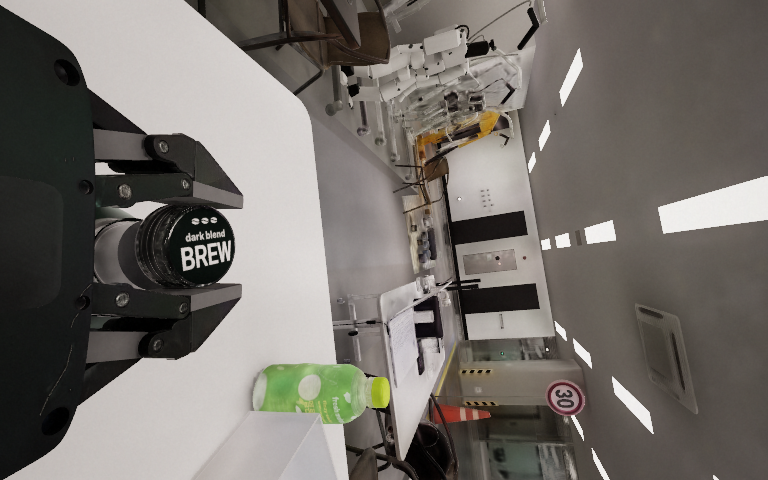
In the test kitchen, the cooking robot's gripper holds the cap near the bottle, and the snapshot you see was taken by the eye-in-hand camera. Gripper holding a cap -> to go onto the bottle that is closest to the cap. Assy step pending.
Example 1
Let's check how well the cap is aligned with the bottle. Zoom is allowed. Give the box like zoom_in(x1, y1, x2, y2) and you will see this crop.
zoom_in(70, 170, 230, 330)
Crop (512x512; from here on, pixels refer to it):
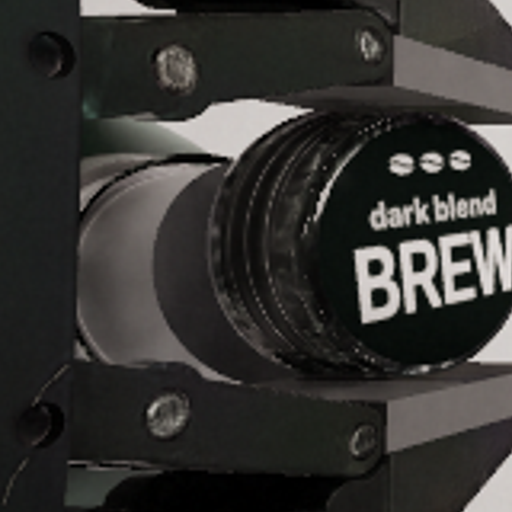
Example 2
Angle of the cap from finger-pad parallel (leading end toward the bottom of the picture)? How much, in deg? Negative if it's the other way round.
0
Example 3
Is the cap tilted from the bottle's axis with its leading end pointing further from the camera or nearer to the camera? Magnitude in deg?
Further, 2°
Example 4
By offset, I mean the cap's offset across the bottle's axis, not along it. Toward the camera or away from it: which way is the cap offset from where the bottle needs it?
Away
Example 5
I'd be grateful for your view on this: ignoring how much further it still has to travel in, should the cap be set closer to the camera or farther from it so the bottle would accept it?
closer
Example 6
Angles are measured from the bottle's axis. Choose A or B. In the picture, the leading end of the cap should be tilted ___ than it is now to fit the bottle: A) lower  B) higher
A
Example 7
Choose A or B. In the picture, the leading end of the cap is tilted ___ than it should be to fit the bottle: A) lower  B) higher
B
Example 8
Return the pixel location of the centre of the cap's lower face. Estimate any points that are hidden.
(339, 243)
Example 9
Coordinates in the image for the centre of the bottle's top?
(280, 271)
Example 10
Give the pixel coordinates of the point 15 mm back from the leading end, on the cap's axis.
(419, 243)
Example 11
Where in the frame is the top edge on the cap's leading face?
(321, 111)
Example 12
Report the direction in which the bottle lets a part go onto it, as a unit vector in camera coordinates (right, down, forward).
[-0.95, 0.14, 0.29]
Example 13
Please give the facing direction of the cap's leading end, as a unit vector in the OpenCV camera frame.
[-0.95, 0.01, 0.31]
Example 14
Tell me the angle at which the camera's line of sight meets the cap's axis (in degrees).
38°
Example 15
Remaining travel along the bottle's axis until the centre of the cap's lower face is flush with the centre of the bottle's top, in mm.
9 mm
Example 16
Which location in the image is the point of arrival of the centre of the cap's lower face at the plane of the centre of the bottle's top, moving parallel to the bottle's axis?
(292, 251)
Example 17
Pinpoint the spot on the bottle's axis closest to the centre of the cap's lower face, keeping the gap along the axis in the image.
(327, 263)
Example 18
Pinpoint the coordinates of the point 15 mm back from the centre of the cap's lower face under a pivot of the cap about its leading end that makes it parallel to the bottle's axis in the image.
(420, 228)
